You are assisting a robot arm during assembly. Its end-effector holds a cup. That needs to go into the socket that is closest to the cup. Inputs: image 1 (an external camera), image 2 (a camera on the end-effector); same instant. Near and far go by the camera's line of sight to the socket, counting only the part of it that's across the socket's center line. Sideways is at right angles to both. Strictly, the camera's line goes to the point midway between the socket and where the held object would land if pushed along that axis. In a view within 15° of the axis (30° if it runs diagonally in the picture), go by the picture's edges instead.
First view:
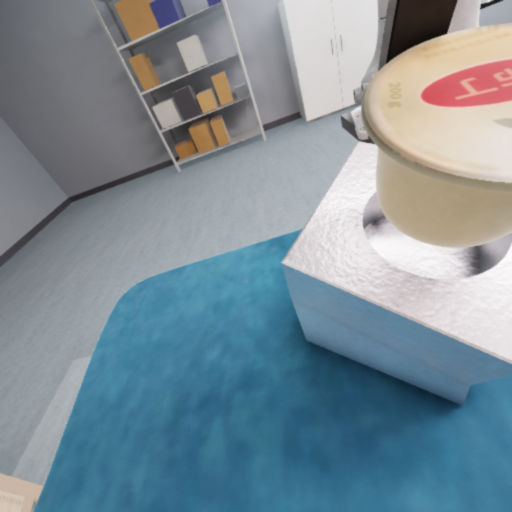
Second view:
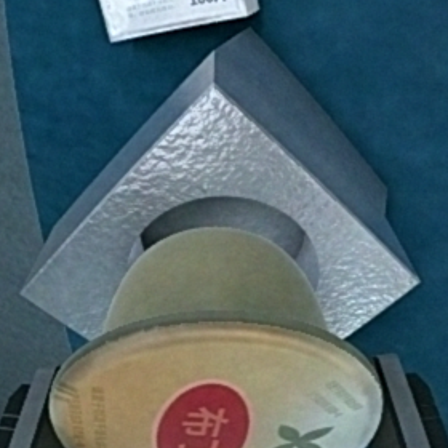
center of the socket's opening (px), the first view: (431, 221)
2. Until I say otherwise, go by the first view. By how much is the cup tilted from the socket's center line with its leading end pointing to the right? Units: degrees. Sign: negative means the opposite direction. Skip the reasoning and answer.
0.5
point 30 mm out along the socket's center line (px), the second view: (224, 347)
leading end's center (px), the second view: (214, 297)
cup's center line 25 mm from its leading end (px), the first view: (465, 155)
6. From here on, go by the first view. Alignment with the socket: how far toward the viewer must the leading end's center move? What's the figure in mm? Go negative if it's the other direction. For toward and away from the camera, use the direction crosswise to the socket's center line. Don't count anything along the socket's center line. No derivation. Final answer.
4
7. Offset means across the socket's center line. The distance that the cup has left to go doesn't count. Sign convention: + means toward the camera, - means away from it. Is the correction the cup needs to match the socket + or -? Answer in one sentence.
The correction is +.
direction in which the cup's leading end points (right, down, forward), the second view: [-0.01, -0.50, 0.87]
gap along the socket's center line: 12 mm
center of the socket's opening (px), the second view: (223, 281)
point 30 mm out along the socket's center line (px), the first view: (456, 174)
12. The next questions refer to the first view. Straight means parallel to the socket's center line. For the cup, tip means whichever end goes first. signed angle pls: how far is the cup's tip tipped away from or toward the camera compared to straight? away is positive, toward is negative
+1.6°
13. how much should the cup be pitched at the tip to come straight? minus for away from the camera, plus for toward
+1.6°
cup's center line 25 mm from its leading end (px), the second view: (215, 359)
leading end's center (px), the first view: (442, 199)
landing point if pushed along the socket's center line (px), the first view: (433, 215)
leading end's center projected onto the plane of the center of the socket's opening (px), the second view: (214, 275)
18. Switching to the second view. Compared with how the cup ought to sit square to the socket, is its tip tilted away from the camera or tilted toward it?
Toward it
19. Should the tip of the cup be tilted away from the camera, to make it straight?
Yes
